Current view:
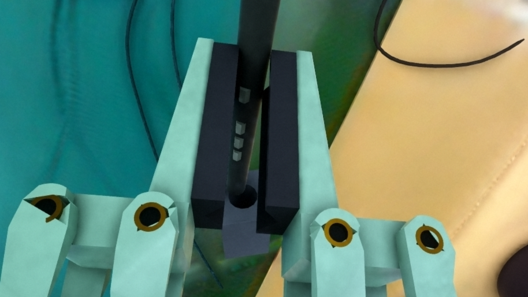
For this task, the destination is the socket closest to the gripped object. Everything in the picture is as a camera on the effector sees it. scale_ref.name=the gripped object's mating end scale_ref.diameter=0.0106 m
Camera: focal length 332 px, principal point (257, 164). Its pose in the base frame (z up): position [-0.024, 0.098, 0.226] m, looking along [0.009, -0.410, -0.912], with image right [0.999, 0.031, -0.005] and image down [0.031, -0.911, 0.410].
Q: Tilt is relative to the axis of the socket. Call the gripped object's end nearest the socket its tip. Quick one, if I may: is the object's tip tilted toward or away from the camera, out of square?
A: Away
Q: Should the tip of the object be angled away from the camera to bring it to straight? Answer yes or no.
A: no
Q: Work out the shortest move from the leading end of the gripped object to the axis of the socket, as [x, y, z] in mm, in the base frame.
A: [4.2, -2.1, 3.9]
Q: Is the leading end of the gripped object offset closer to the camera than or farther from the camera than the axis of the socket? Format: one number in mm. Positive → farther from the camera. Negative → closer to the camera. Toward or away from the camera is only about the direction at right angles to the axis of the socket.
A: 4.8
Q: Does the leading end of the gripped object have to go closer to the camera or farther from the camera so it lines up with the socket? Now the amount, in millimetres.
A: 4.8 mm closer
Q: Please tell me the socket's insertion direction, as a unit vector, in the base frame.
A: [0.01, -0.88, -0.47]
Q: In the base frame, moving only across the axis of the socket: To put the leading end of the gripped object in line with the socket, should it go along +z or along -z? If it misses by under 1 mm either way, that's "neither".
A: +z
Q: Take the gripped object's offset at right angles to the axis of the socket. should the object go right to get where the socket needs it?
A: yes
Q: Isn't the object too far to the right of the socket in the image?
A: No
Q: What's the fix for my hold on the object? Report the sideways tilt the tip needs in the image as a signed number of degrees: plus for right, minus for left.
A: 5°
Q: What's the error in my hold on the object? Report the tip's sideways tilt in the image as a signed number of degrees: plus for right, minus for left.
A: -5°
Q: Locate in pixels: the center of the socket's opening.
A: (242, 195)
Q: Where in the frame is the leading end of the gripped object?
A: (235, 187)
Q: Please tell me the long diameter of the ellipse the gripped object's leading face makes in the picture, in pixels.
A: 20
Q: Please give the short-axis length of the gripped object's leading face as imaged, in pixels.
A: 17
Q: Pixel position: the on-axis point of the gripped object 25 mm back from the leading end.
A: (238, 163)
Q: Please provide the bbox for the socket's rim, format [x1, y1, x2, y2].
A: [228, 183, 257, 208]
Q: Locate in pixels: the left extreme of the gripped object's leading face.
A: (225, 188)
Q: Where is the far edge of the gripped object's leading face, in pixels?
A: (235, 179)
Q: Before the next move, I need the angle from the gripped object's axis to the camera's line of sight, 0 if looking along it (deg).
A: 28
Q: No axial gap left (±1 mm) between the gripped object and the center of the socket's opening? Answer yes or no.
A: yes
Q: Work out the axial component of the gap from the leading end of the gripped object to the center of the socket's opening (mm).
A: 0.8
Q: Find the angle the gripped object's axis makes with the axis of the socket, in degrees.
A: 8
